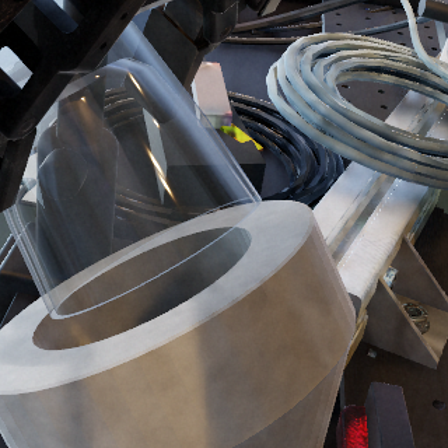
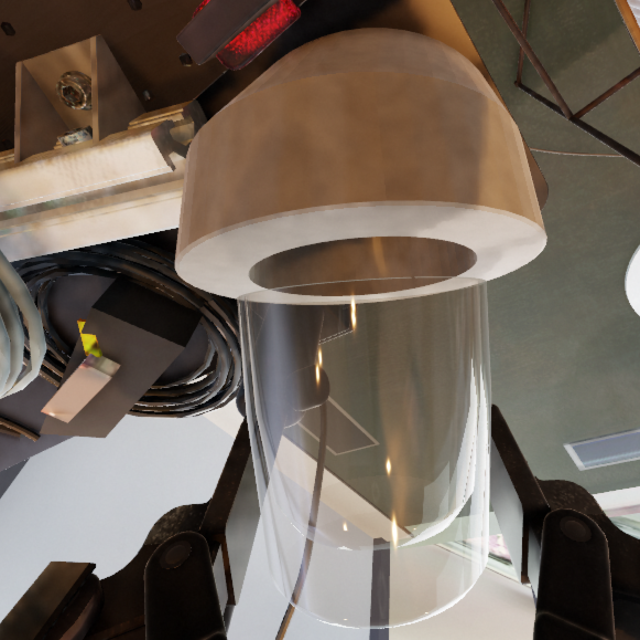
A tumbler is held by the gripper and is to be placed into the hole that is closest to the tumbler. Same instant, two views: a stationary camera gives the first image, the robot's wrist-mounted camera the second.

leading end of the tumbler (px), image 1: (156, 254)
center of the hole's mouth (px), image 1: (142, 283)
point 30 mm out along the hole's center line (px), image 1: (103, 204)
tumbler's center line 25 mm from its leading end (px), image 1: (118, 187)
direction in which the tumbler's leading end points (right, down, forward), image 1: [0.48, 0.87, 0.12]
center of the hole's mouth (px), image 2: (364, 273)
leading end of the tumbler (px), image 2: (362, 292)
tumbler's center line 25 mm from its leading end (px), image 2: (368, 375)
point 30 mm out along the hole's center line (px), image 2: (370, 361)
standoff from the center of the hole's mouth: 0.95 cm
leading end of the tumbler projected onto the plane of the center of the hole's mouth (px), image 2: (360, 264)
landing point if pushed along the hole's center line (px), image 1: (168, 280)
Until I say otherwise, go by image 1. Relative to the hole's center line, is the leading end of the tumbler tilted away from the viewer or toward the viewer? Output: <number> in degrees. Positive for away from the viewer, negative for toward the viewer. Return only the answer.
-6
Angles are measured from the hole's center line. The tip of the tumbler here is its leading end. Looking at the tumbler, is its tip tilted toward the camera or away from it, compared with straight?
toward
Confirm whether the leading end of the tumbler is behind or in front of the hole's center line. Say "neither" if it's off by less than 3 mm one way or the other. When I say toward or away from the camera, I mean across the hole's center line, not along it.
in front
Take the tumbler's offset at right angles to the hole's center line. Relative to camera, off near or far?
Near
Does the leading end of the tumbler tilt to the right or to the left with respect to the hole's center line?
right
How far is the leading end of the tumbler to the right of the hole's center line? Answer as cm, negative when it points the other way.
+0.84
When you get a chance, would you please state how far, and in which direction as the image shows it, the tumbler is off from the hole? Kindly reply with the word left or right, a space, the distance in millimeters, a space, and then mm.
right 8.4 mm
